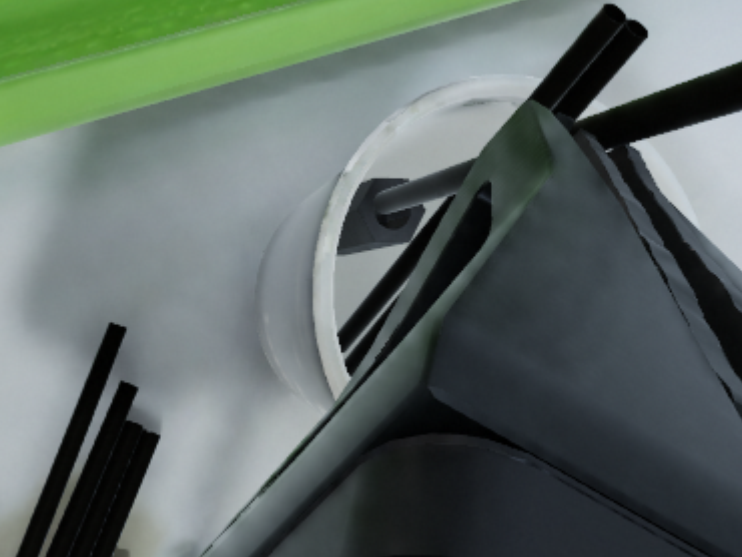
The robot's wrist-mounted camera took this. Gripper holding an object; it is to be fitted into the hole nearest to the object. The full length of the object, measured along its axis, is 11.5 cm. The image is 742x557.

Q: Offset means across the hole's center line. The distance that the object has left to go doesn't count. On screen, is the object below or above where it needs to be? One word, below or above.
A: above
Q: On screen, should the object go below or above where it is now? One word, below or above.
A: below
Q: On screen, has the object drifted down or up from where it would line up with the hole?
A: Up
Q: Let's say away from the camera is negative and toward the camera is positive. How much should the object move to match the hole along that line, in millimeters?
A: -2 mm
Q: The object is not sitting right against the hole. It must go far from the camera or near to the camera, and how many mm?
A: Far from the camera, by 2 mm.
